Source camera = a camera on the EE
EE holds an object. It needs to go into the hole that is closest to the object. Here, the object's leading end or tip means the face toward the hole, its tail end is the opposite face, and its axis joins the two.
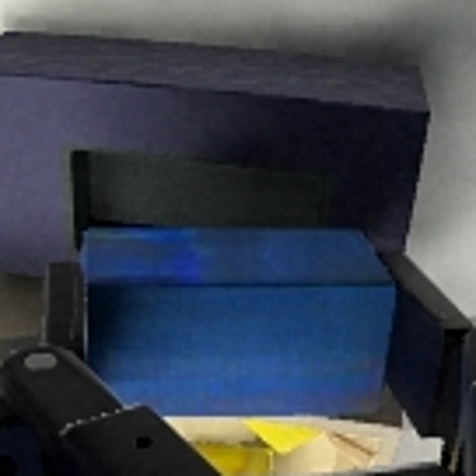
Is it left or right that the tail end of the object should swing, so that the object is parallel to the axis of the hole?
Left
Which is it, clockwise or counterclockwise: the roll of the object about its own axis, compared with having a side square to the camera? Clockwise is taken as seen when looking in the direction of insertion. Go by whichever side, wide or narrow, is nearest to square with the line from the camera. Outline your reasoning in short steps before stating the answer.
Across its leading end, its midline runs from (83, 290) to (355, 289)
Square to the camera, that would run from (90, 327) to (354, 252)
So it's rolled about 17° clockwise
So: Clockwise
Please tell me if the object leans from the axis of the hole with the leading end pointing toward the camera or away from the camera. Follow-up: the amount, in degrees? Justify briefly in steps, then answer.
Leading end at (222, 290)
20 mm back along its center line: (234, 335)
If it were straight, that would be at (209, 350)
The difference has a component of 18.1 px toward the camera
At about 3.93 px/mm, that's 18.1 / 3.93 = 4.6 mm
Its tail end leans asin(4.6 / 20) = 13° that way, so its leading end points away from the camera
So: 13° away
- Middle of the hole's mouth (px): (192, 215)
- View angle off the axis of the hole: 32°
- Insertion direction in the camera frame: [0.28, -0.51, 0.81]
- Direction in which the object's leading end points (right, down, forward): [0.06, -0.34, 0.94]
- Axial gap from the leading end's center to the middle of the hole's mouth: 26.5 mm
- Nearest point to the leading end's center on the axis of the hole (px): (173, 279)
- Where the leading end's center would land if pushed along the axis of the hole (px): (236, 225)
